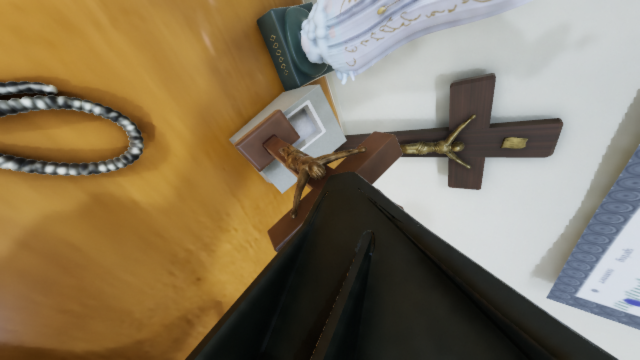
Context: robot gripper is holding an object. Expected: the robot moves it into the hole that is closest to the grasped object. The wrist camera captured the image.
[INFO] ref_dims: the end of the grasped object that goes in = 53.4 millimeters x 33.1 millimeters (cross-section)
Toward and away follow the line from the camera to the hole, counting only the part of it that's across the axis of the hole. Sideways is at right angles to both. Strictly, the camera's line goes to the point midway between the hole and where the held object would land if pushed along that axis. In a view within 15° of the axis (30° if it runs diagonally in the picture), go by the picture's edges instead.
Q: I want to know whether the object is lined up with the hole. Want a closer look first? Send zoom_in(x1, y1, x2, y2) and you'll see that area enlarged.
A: zoom_in(110, 10, 360, 260)
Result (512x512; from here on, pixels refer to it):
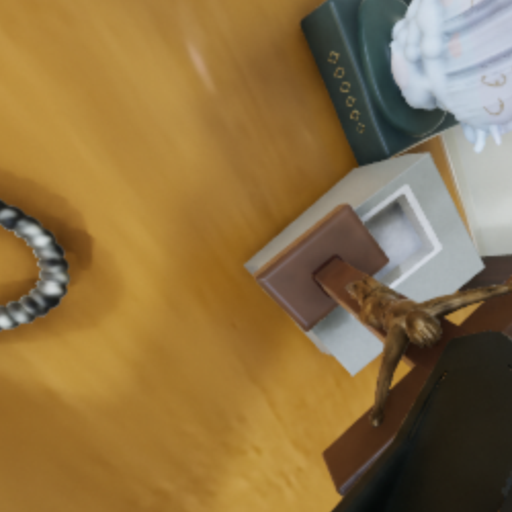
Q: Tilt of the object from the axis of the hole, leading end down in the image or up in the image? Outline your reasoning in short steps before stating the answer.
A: Leading end at [320, 266]
50 mm back along its center line: [349, 283]
If it were straight, that would be at [351, 291]
The difference has a component of 6.4 px up in the image
At about 2.63 px/mm, that's 6.4 / 2.63 = 2.4 mm
Its rear end leans asin(2.4 / 50) = 3° that way, so its leading end points down in the image
Answer: down
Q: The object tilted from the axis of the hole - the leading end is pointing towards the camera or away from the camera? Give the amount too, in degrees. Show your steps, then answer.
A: If it were straight, the object would be seen about 17° from end-on
It's seen about 14° from end-on
Its rear end leans 17 - 14 = 3° towards the camera, so its leading end points away from the camera
Answer: 3° away
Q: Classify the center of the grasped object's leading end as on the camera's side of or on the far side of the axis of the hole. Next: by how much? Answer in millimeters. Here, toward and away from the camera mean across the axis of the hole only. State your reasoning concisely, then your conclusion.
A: Leading end at [320, 266], hole at [379, 253]
Gap along the axis ≈ 3.5 mm
Pushed straight in, it lands at [319, 264]
Its miss has a component of 46.8 px towards the camera
Scale that way ≈ 1.94 px/mm
Offset = 46.8 / 1.94 = 24.1 mm
Answer: 24.1 mm to the camera's side
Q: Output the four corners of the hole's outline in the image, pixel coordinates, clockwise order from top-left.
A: [316, 258], [403, 192], [435, 249], [357, 311]
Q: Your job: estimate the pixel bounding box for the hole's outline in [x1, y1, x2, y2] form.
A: [316, 192, 435, 311]
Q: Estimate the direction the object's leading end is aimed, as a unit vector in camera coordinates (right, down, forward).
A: [-0.45, -0.30, 0.84]
